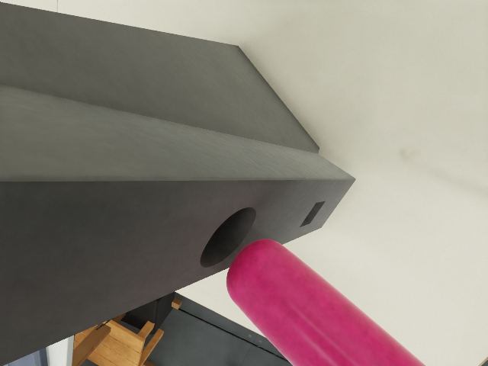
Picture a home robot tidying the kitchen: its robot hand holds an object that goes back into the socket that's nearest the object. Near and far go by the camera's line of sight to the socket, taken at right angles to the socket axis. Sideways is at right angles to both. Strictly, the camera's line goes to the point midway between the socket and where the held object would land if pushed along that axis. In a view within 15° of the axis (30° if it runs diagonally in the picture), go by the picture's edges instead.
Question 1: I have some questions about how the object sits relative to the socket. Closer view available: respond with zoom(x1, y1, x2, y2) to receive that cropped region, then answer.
zoom(180, 146, 400, 366)
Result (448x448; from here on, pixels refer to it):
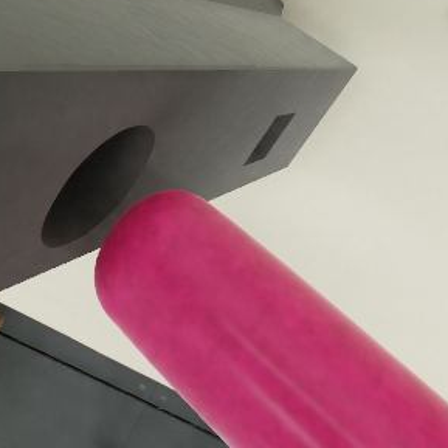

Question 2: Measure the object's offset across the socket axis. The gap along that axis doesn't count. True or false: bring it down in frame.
False

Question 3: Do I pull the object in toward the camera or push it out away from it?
Pull it in toward the camera, 5 mm.

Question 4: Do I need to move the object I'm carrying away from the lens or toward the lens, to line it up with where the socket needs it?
I need to move it toward the lens.

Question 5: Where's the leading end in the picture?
[121, 222]

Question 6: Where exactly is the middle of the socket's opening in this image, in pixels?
[100, 187]

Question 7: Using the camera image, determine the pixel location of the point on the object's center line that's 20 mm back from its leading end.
[225, 320]

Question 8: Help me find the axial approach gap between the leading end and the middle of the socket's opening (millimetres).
4 mm

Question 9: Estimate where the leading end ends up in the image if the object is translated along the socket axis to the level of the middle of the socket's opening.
[102, 204]

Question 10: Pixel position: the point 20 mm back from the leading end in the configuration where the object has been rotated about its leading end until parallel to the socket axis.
[223, 322]
